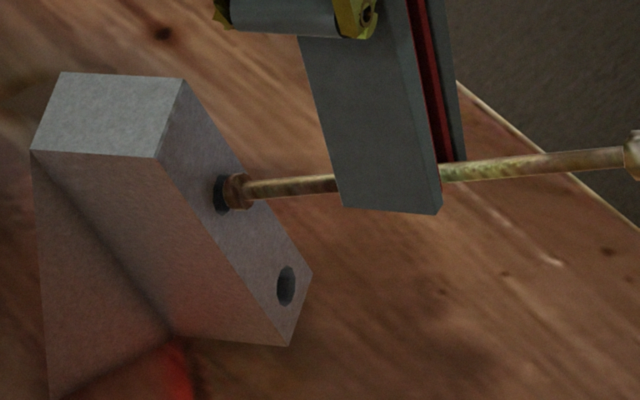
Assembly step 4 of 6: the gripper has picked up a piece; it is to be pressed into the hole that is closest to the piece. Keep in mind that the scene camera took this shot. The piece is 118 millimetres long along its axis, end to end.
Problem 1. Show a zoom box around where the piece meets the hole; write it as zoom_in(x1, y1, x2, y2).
zoom_in(190, 110, 380, 300)
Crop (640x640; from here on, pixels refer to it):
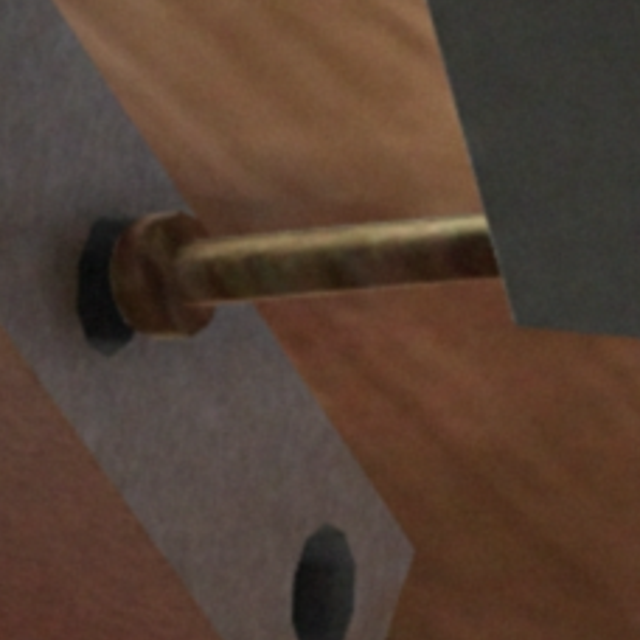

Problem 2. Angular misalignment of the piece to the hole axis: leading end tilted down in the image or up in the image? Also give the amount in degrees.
8° down

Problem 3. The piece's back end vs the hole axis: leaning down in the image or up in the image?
up

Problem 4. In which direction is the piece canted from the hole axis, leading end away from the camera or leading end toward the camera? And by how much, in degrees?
6° away

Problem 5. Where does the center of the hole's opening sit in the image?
(112, 282)

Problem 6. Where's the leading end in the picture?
(138, 278)

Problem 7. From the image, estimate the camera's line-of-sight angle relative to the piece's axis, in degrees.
56

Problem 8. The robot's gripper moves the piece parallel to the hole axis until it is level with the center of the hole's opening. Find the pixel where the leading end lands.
(113, 276)
